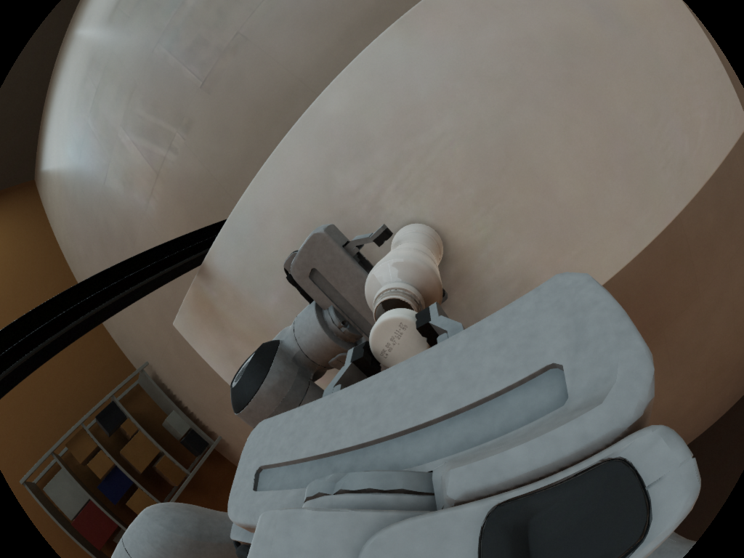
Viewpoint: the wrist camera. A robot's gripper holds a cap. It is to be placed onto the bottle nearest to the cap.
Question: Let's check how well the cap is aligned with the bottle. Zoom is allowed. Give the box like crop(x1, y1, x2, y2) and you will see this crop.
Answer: crop(350, 270, 460, 380)
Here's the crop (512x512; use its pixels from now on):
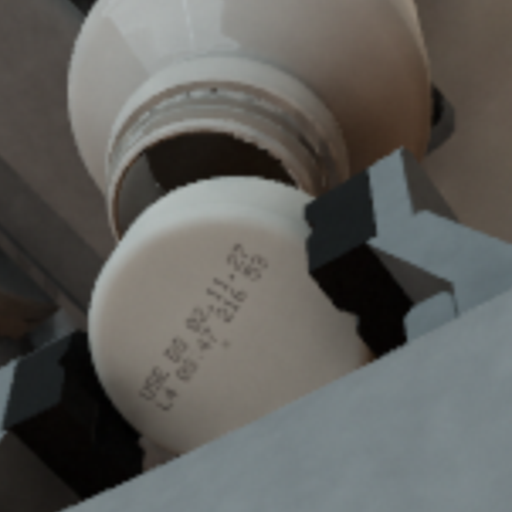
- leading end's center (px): (244, 308)
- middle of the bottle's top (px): (210, 220)
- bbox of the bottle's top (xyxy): [106, 123, 318, 309]
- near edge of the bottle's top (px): (236, 128)
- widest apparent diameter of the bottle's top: 214 px
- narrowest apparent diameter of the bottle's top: 181 px
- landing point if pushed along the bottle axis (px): (267, 219)
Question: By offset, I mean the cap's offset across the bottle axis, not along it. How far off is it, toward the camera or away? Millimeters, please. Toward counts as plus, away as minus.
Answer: +3.0 mm
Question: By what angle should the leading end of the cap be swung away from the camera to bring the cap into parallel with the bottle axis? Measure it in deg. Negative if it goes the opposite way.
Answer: -10
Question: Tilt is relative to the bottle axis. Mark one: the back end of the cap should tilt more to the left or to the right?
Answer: right
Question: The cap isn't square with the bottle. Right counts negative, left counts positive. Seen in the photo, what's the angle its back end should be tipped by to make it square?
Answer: -4°
